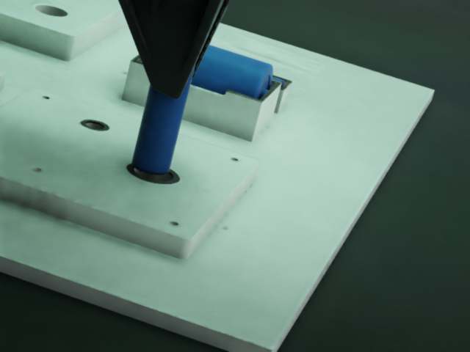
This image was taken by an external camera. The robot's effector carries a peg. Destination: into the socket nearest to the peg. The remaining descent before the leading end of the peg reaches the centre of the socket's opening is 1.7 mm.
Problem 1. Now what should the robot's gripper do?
Shift the peg 1.9 mm right. Then push it straight in.
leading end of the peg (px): [150, 167]
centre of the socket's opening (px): [153, 172]
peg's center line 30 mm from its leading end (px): [166, 100]
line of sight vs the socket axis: 69°
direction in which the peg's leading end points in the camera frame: [-0.24, 0.91, 0.35]
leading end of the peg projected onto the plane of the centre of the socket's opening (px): [149, 171]
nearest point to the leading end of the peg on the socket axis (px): [154, 169]
